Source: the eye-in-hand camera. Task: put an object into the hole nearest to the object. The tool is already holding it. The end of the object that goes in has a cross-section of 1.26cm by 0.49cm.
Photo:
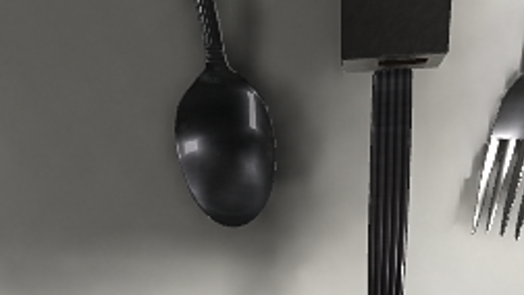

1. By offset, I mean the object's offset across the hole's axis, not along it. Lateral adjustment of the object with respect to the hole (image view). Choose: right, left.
Right
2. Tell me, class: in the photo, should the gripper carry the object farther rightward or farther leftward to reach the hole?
It should carry it farther rightward.
